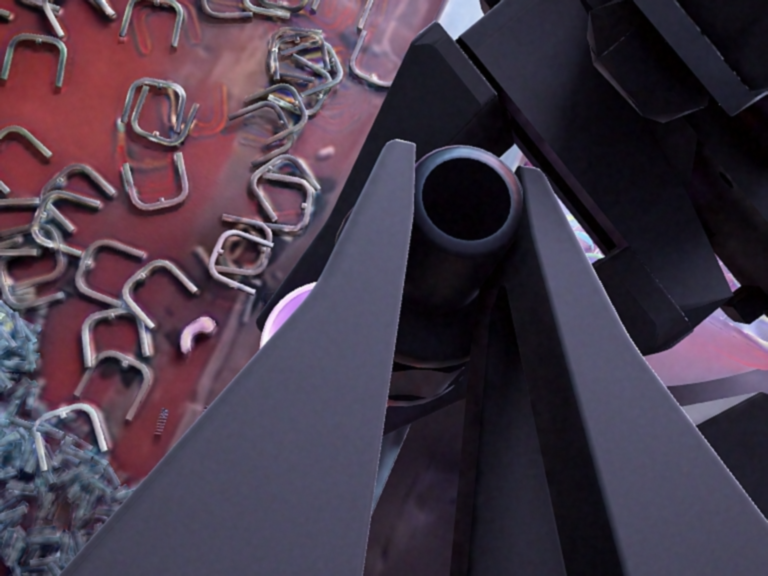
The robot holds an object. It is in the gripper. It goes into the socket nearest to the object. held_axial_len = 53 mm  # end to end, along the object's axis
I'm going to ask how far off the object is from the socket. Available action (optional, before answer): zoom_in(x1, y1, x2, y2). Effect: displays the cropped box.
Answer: zoom_in(190, 170, 550, 530)
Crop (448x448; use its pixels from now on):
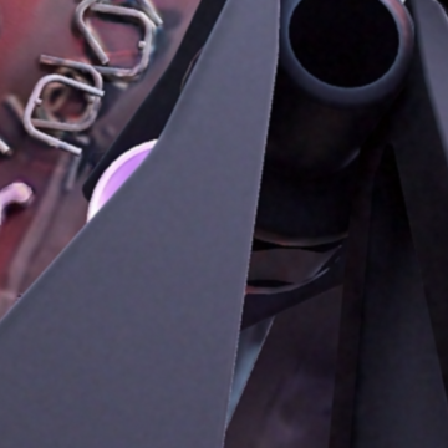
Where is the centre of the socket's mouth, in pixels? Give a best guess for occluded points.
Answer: (179, 226)
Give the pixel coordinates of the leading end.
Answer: (258, 196)
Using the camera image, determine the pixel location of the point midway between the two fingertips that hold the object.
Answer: (329, 18)
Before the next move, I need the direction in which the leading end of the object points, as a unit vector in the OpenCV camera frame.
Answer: [-0.14, 0.33, 0.94]
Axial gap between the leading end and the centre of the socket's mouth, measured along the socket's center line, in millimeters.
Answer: Unclear from nearly end-on: about 20 to 40 mm. A look from the side would settle it.
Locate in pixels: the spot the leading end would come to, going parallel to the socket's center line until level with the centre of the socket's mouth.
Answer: (230, 231)
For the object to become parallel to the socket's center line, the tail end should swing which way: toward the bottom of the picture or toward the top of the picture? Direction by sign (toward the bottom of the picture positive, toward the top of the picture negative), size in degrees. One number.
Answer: 6
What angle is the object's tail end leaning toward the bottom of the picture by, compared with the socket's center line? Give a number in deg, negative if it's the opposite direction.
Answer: -6
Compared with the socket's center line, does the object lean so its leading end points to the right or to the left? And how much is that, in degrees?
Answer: left, 1°
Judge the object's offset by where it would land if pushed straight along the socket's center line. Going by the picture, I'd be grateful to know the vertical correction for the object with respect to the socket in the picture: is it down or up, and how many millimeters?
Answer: Up, 0.7 mm
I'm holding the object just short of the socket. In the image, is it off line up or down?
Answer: down
